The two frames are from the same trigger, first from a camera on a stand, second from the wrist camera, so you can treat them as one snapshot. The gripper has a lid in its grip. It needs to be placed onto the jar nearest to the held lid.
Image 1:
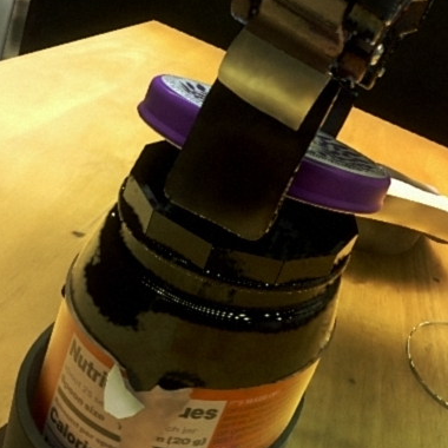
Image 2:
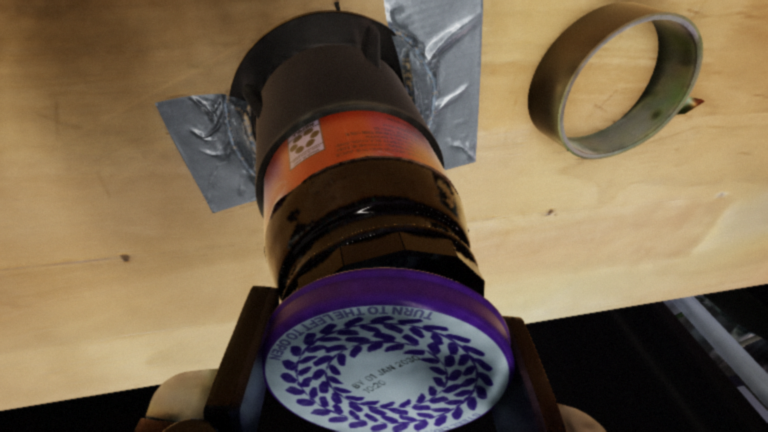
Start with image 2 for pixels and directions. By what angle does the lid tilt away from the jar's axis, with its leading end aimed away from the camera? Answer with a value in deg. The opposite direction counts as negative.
+5
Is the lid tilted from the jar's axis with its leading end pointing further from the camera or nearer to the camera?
Further
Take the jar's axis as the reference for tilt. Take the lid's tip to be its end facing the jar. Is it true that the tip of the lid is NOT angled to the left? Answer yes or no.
yes
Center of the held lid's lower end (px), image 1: [268, 158]
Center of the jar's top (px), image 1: [255, 189]
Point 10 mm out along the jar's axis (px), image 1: [268, 157]
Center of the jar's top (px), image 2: [389, 323]
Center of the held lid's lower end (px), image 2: [386, 351]
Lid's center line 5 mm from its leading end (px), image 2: [386, 368]
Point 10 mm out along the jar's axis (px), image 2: [397, 353]
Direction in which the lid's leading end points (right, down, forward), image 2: [0.02, -0.61, 0.79]
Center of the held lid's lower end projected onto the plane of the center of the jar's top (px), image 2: [380, 325]
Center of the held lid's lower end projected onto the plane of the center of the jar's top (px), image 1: [258, 185]
